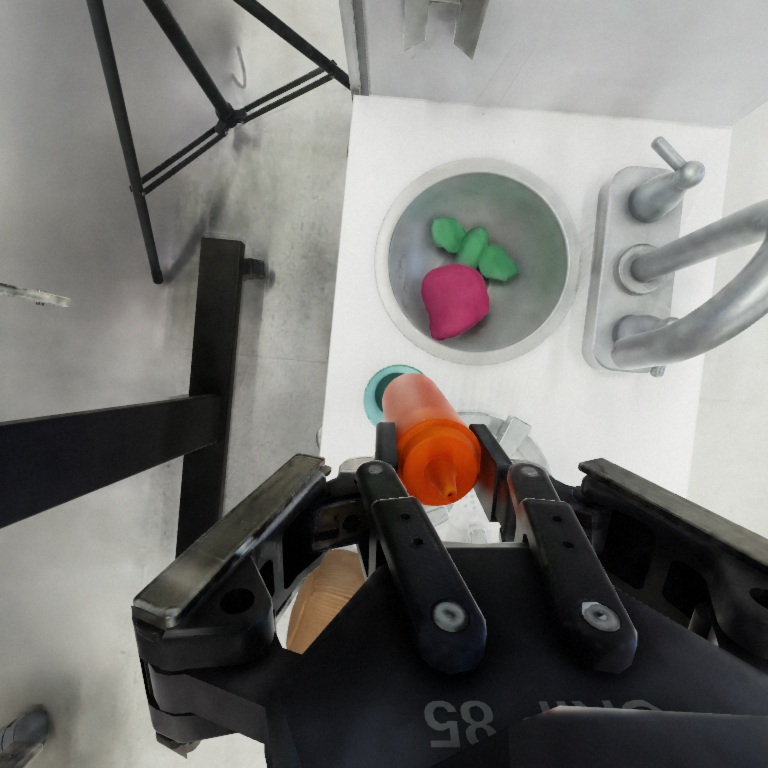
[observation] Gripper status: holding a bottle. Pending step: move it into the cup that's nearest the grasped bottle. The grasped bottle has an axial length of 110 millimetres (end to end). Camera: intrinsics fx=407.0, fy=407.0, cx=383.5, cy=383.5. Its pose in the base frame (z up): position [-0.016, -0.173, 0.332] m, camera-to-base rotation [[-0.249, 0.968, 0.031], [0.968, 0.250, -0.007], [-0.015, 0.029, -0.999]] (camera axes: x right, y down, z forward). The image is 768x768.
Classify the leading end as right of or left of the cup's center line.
Right
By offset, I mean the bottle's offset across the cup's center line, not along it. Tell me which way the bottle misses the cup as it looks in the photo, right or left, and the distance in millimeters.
Right, 6 millimeters
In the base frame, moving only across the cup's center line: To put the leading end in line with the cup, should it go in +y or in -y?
-y
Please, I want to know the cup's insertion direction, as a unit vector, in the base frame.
[0.00, 0.00, -1.00]
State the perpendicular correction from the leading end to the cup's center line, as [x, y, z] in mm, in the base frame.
[3.4, -5.5, 0.0]
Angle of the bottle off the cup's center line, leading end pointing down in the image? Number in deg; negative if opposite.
-12
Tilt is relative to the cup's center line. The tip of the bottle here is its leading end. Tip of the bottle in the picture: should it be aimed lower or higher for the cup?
lower
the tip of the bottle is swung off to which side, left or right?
left
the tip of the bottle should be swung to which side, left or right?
right
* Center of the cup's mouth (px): [399, 400]
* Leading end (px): [411, 401]
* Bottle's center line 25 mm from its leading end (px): [417, 414]
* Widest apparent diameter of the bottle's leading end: 59 px
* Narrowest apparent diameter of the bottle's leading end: 56 px
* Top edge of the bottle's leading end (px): [412, 372]
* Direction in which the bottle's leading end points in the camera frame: [-0.05, -0.23, 0.97]
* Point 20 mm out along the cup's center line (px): [400, 403]
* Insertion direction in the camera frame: [0.01, -0.03, 1.00]
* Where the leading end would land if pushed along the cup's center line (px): [408, 397]
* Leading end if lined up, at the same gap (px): [400, 404]
